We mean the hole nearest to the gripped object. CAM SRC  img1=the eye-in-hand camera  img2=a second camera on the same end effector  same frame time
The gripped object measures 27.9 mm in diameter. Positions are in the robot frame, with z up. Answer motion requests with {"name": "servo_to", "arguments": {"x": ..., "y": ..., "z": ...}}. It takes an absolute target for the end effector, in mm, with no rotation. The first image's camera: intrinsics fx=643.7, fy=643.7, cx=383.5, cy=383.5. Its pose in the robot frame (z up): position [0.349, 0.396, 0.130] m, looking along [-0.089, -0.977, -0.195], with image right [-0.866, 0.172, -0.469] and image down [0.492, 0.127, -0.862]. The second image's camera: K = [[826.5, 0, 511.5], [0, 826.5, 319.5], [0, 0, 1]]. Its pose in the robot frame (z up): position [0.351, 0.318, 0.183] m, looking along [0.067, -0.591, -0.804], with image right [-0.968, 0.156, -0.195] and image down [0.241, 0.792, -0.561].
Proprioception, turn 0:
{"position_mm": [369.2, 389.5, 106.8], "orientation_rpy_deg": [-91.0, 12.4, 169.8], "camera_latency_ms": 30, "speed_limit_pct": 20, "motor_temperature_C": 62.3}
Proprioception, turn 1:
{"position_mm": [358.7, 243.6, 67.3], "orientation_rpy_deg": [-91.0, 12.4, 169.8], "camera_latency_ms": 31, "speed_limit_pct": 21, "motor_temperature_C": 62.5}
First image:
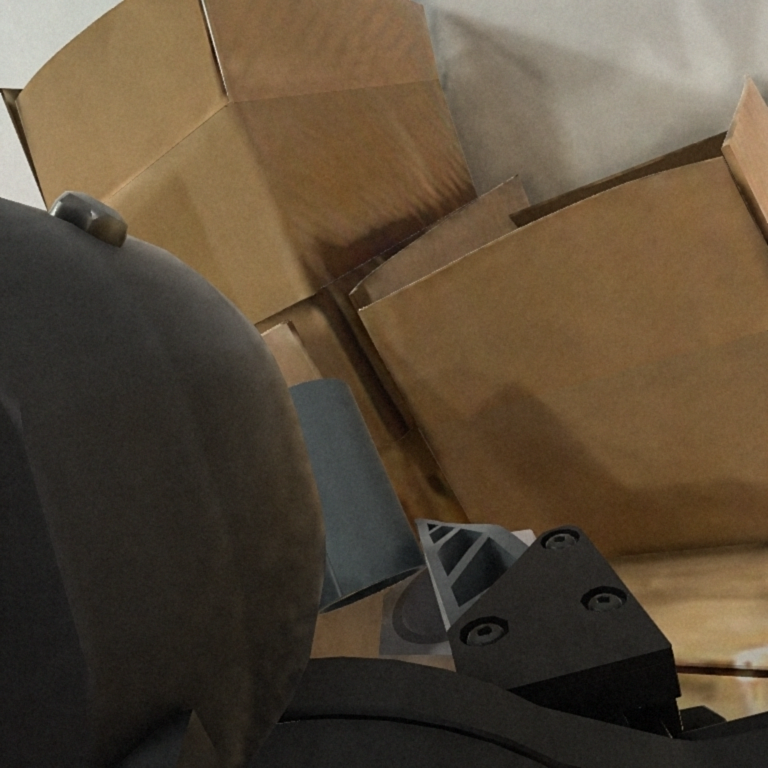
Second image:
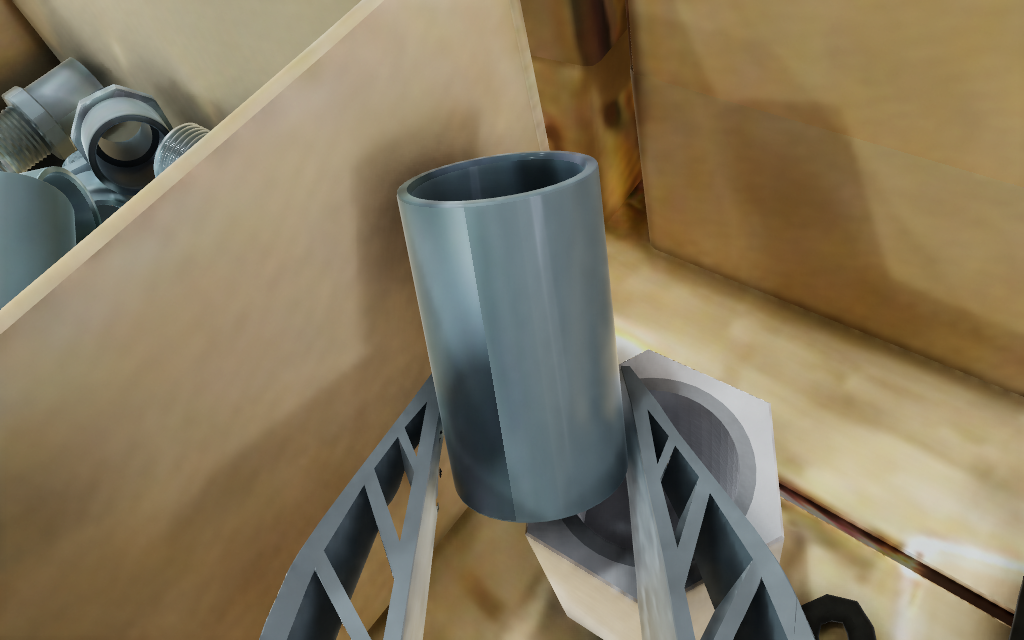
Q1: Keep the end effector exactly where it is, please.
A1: {"name": "servo_to", "arguments": {"x": 358.7, "y": 243.6, "z": 67.3}}
